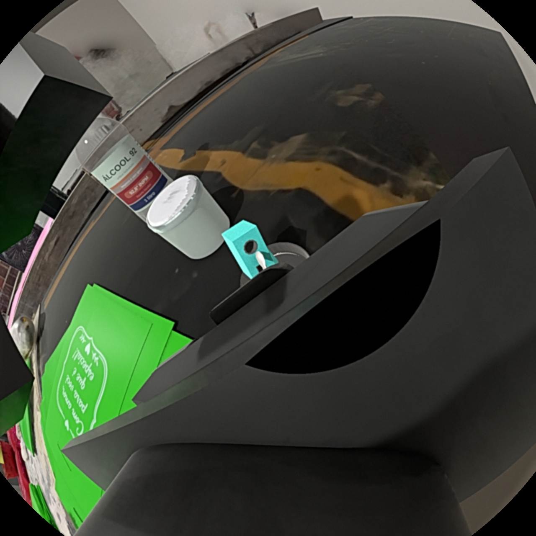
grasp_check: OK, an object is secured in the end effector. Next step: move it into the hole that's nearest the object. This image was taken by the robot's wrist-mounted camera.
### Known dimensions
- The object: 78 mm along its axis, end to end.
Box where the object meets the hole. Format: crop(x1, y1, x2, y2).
crop(220, 210, 320, 310)
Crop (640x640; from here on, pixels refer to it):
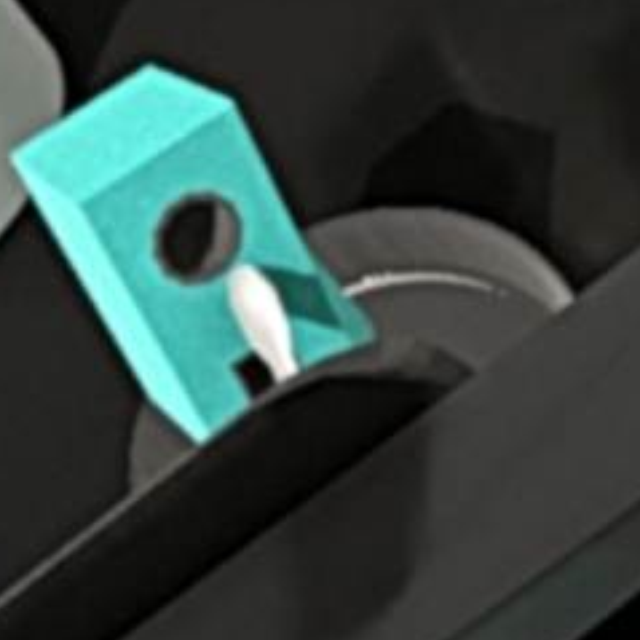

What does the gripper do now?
Swing the object's tail end 9.7° right and 16.0° toward the top of the picture, pivoting on its leading end. Shift the object 4.7 mm left and 4.4 mm toward the top of the picture. Then guide it straight in.

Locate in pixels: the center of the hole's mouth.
(198, 238)

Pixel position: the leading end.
(240, 272)

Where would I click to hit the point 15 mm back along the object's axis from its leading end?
(278, 354)

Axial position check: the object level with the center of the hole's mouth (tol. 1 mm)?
yes

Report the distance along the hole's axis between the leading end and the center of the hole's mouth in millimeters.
0.5 mm

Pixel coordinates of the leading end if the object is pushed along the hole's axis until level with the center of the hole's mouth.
(239, 271)

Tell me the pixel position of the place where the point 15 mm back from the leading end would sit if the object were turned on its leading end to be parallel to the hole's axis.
(304, 314)
